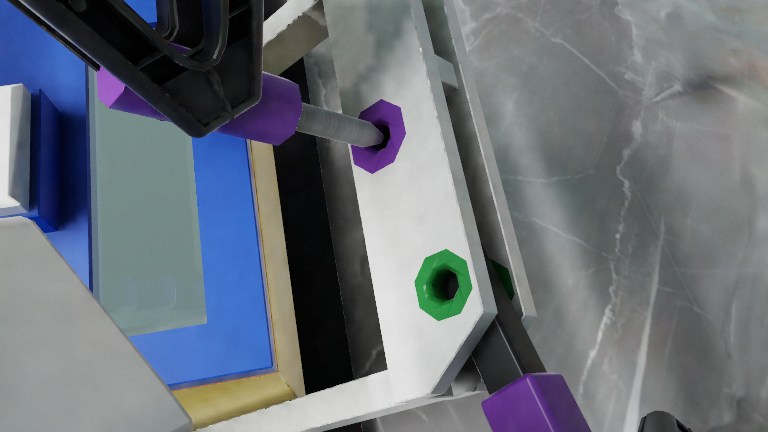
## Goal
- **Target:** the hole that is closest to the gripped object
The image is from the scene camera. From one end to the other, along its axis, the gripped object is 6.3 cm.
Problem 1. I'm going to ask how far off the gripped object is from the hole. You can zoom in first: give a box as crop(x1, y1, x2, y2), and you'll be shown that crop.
crop(260, 30, 440, 210)
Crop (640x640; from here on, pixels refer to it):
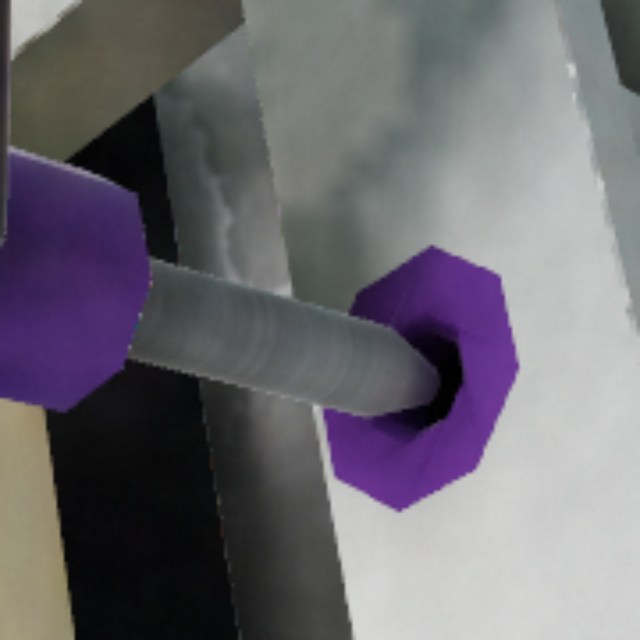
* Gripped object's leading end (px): (428, 385)
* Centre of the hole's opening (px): (415, 378)
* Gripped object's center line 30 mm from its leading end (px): (54, 285)
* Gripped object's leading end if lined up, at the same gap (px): (404, 374)

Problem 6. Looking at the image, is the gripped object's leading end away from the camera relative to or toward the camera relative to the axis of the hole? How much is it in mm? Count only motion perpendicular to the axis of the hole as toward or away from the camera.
Toward, 2.6 mm

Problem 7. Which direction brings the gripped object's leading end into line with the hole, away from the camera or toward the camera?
Away

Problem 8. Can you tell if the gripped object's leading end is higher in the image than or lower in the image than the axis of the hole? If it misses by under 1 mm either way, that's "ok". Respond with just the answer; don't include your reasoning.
ok

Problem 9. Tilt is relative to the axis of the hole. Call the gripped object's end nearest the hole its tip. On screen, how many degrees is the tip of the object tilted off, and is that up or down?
4°, up
